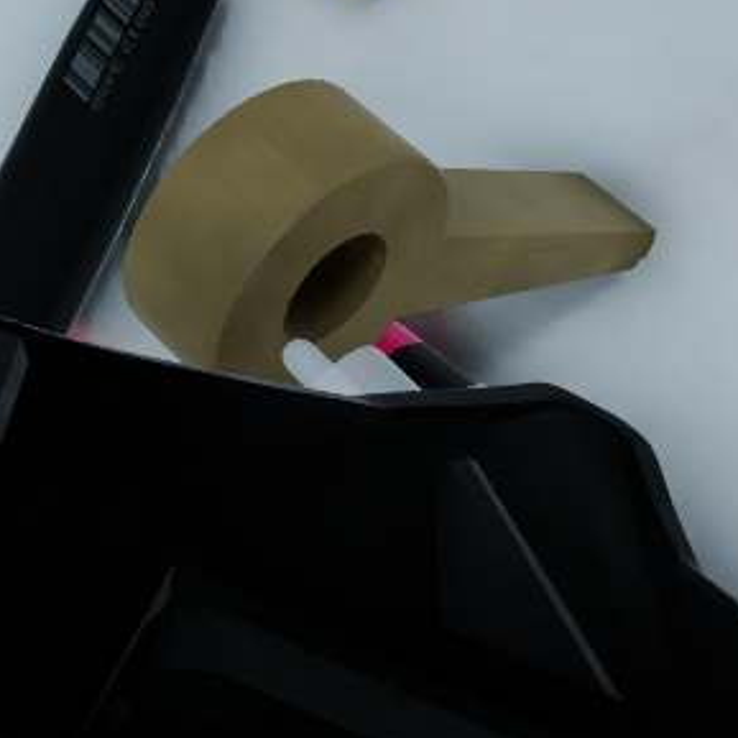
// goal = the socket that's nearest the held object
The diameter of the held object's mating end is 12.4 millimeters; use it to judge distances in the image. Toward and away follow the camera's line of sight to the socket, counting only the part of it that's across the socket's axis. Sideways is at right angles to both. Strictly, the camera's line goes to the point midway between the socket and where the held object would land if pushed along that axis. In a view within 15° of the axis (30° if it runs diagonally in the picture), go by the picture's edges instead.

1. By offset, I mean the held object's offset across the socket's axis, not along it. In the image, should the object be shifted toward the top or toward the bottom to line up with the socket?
Toward the top
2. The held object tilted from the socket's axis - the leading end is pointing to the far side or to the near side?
near side
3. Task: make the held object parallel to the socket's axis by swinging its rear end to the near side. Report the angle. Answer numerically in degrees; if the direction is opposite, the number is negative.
+4
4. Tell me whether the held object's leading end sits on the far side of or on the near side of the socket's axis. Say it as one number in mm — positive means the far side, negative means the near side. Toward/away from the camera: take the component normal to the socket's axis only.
-0.3
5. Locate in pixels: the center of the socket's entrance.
(336, 289)
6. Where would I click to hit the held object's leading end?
(288, 345)
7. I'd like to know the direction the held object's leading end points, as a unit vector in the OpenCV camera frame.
[-0.68, -0.58, 0.45]
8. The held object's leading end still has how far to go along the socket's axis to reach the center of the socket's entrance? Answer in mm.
0.4 mm
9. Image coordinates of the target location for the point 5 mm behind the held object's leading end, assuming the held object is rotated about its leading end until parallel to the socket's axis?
(318, 374)
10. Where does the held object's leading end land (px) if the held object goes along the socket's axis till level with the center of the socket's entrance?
(285, 342)
